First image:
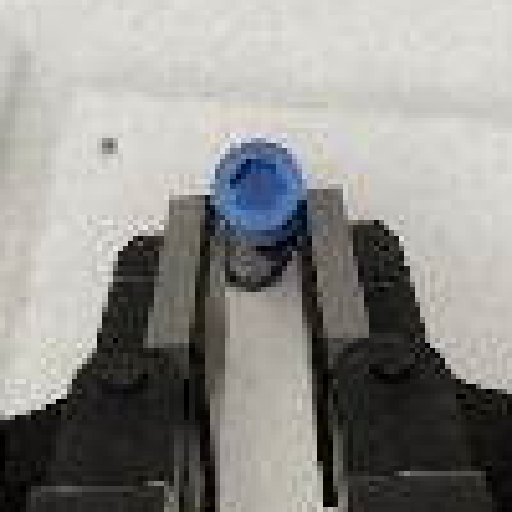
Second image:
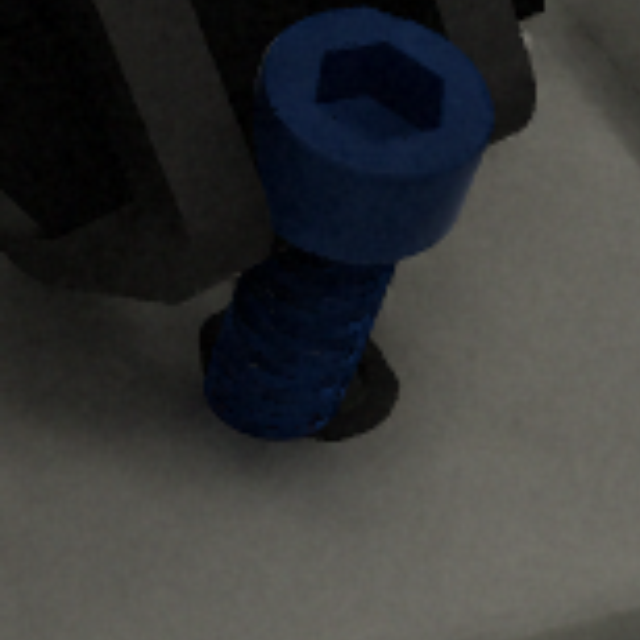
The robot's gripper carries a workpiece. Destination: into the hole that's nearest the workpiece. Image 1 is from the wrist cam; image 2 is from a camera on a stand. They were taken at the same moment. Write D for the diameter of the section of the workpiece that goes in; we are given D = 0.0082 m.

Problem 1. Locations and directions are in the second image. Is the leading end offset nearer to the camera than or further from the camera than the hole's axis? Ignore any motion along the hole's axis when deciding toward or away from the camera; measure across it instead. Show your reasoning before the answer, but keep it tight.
The second image: leading end at (272, 390), hole at (299, 367)
The first image: leading end at (275, 234), hole at (252, 249)
Let g be the gap along the axis, d the offset away from the second image's camera, and s the offset to the right in the second image
s ≈ -0.9 mm
In the second image it looks -1.9 mm out along the axis: 0.78 g + 0.63 d = -1.9
In the first image it looks -3.5 mm across the axis (down is positive): 0.87 d - 0.49 s = -3.5
Solving: g = 1.2 mm, d = -4.5 mm
Answer: nearer
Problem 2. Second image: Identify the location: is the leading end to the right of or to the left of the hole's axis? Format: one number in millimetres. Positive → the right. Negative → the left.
-0.9
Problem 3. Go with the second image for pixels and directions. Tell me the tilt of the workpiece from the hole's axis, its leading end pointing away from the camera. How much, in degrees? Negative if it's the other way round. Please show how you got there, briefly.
If it were straight, the workpiece would be seen about 50° from end-on
It's seen about 39° from end-on
Its back end leans 50 - 39 = 11° nearer to the camera, so its leading end points further from the camera
Answer: 11
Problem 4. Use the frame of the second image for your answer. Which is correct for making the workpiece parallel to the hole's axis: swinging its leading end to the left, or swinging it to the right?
left
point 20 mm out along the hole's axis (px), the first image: (209, 229)
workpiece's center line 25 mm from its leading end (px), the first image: (257, 191)
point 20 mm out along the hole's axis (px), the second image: (412, 134)
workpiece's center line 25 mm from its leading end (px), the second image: (371, 129)
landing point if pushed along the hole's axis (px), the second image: (265, 403)
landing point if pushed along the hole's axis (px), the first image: (277, 235)
